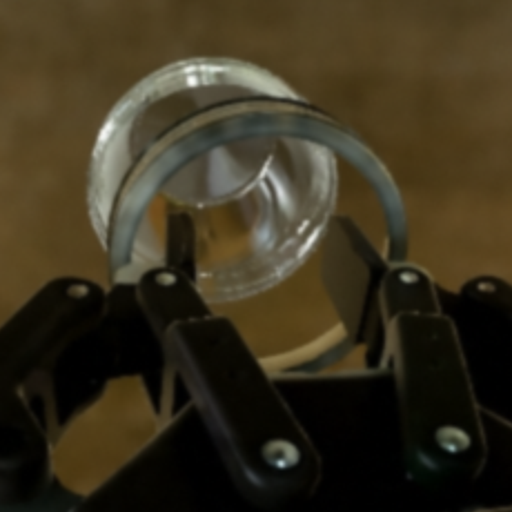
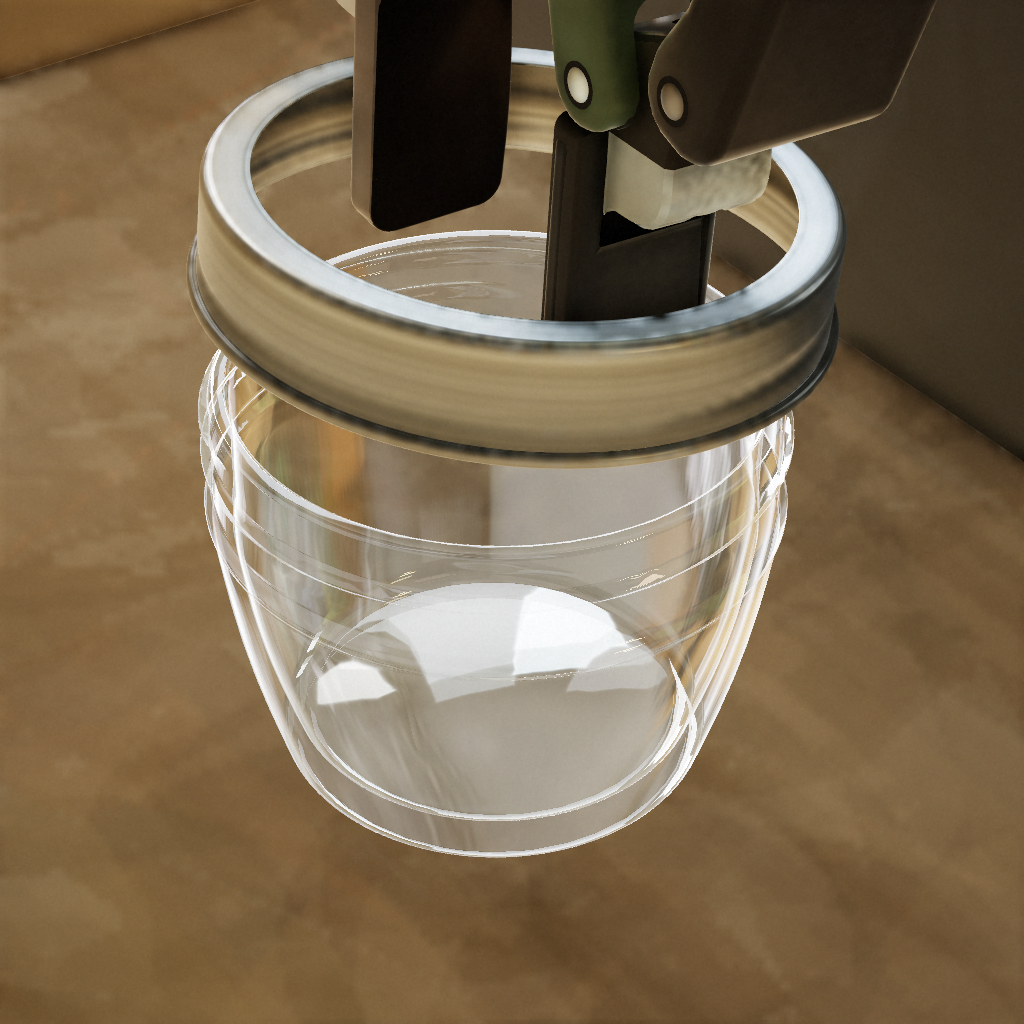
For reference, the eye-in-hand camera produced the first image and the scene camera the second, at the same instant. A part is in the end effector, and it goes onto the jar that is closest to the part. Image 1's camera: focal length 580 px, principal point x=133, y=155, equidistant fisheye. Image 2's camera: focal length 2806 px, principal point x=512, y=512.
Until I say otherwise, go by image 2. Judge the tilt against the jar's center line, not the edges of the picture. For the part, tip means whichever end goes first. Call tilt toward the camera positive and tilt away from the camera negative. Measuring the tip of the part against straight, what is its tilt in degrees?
+3°

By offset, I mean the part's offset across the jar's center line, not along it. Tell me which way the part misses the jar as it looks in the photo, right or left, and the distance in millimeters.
Right, 2.1 millimeters

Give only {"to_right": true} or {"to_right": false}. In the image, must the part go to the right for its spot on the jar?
{"to_right": false}

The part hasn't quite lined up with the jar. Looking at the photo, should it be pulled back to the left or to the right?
It should be pulled back to the left.

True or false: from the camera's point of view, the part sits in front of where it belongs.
True

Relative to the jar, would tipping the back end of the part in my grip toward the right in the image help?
No

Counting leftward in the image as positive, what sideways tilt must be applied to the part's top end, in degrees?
5°

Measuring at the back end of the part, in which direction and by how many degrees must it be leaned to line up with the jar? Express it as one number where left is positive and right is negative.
+5°
